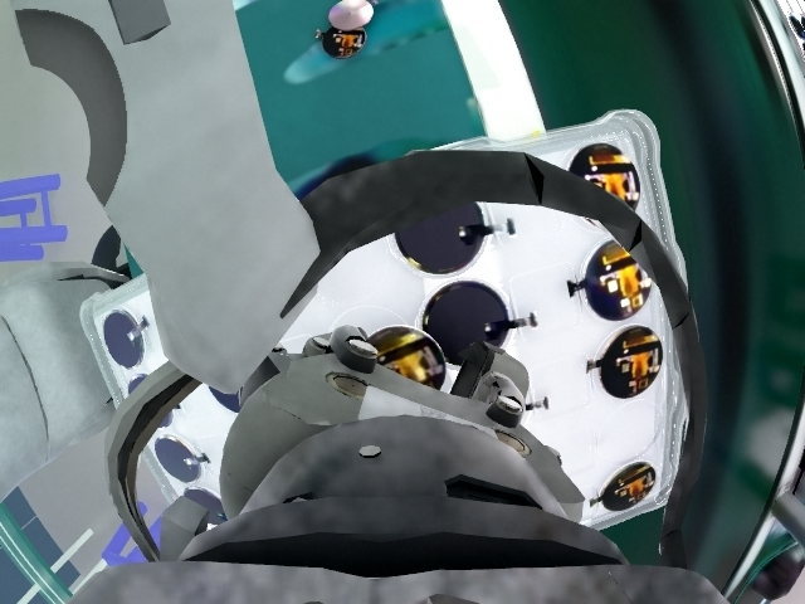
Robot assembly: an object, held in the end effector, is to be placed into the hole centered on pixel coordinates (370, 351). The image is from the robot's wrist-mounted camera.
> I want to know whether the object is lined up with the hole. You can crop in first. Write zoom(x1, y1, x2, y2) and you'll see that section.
zoom(290, 210, 550, 470)
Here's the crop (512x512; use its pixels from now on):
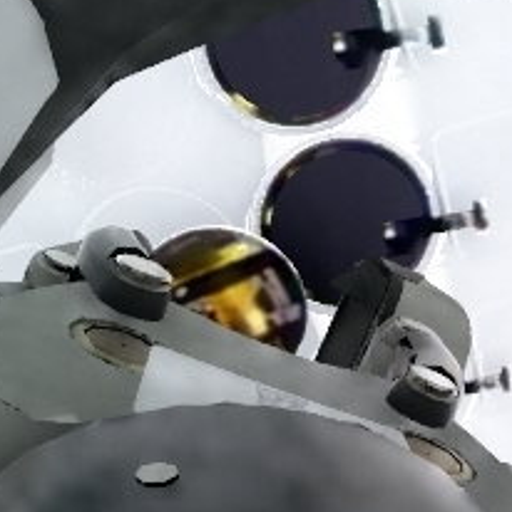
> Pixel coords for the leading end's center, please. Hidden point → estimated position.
(217, 309)
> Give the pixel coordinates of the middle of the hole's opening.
(158, 277)
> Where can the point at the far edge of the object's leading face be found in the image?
(190, 381)
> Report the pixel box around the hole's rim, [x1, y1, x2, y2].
[71, 190, 249, 359]
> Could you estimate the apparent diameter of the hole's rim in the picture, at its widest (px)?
181
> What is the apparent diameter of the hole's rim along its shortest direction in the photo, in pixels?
165
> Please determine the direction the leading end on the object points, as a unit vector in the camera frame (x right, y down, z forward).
[0.11, -0.23, 0.97]
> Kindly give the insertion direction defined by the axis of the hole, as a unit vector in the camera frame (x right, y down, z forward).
[0.08, -0.21, 0.97]
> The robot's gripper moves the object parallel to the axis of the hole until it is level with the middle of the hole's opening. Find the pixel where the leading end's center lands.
(220, 296)
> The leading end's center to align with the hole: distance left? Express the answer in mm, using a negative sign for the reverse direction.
17.5
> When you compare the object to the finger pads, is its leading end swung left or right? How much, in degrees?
Can't tell exactly from this view: somewhere between 2.0° left and 35.0° right. A closer look or another angle would help.
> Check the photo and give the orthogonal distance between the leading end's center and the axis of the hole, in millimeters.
17.6
